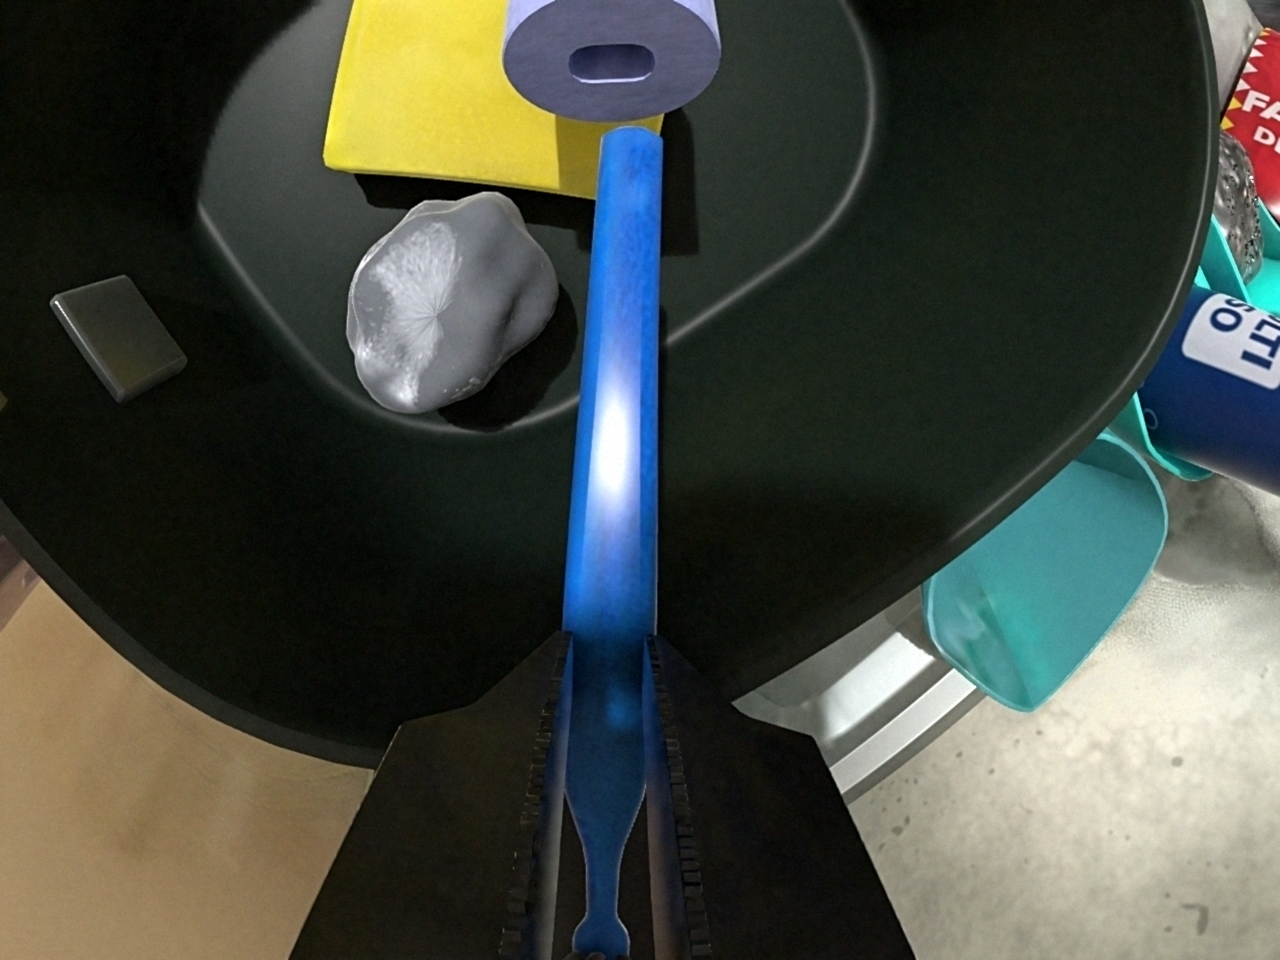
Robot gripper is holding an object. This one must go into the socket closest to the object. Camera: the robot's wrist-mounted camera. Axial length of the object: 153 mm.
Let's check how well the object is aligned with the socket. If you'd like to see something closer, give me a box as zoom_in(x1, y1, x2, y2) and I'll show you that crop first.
zoom_in(480, 20, 820, 360)
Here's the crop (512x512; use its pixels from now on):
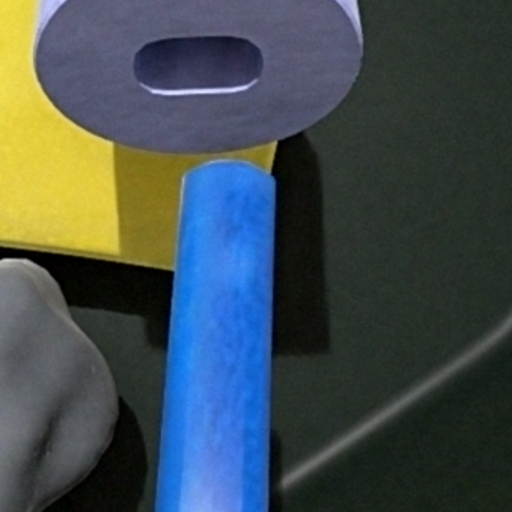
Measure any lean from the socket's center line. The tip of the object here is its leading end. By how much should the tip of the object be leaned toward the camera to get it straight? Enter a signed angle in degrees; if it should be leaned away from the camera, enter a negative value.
-4.5°
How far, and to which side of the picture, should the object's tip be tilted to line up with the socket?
4.3° to the left
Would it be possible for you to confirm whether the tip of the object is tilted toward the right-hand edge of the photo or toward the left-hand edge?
It is tilted toward the right-hand edge.
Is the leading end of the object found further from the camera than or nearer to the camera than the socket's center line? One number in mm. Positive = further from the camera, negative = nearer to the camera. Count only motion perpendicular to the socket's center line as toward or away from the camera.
0.5
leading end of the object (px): [229, 168]
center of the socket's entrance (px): [198, 65]
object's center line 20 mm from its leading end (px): [220, 354]
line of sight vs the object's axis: 59.2 degrees
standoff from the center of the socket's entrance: 13.8 mm
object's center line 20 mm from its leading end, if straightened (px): [236, 348]
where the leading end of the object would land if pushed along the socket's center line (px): [225, 68]
